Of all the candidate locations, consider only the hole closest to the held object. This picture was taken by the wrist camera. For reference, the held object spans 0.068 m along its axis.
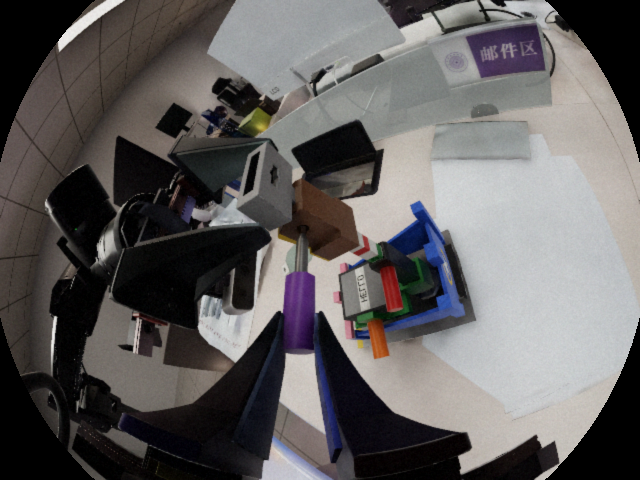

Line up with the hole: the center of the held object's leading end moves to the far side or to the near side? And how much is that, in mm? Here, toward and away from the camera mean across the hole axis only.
3.5 mm to the near side
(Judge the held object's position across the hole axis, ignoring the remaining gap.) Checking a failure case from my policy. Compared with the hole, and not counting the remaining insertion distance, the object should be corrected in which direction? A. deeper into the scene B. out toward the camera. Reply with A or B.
B
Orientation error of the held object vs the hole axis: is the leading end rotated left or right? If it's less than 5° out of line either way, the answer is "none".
none
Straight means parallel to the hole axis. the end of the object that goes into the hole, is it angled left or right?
right
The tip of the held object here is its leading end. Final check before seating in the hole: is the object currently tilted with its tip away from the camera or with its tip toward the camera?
It is tilted with its tip 7° away from the camera.
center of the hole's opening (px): [303, 229]
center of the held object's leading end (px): [302, 234]
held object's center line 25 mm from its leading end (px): [301, 270]
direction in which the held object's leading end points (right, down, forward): [-0.01, -0.78, 0.63]
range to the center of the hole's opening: 13.3 cm
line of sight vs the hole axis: 55°
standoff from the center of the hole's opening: 1.1 mm
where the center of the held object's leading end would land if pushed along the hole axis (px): [302, 232]
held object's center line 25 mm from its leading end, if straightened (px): [304, 272]
